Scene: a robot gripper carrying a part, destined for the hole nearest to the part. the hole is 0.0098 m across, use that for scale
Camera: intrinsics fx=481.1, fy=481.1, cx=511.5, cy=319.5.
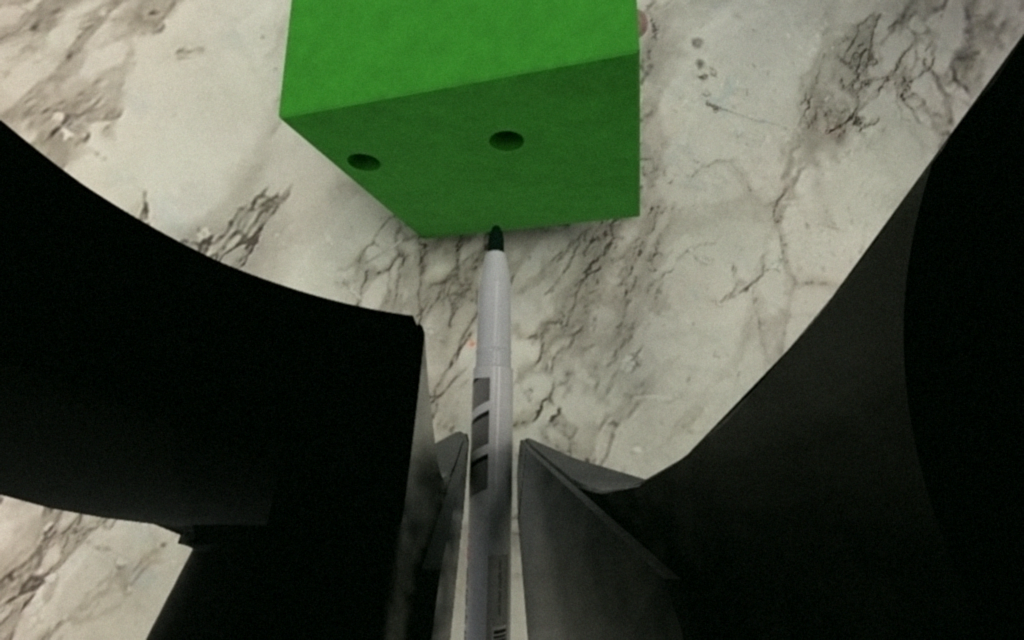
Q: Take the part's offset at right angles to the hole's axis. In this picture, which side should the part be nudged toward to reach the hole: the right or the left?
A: It should be nudged toward the right.

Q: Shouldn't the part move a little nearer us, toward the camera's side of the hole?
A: Yes

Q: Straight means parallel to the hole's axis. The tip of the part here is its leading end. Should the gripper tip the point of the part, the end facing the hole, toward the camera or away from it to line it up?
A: Toward the camera

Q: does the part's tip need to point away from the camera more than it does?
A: no
